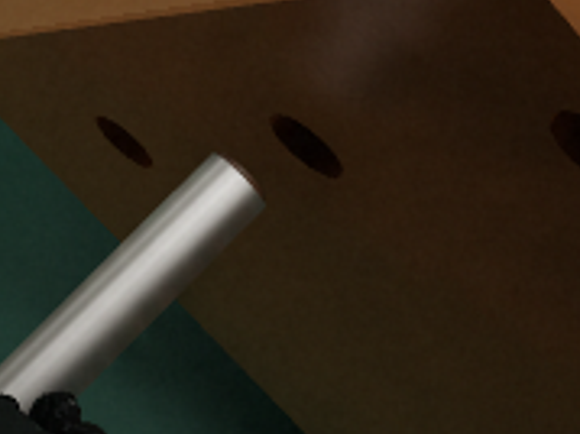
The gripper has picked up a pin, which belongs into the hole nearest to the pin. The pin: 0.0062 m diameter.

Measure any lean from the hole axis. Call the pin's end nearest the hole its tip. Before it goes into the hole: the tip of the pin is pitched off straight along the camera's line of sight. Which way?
Toward the lens
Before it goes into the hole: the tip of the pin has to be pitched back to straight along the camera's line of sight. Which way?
Away from the lens
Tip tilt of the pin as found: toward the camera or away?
As found, the tip is tilted 10° toward the camera.
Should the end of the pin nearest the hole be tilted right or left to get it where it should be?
left
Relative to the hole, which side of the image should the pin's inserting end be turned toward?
Left
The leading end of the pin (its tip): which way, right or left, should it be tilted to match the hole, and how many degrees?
Left, 5°
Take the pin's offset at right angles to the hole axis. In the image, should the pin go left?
No
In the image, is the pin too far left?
Yes
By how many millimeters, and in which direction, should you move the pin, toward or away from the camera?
4.1 mm away from the camera
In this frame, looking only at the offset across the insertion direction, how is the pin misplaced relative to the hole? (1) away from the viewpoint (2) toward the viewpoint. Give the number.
2
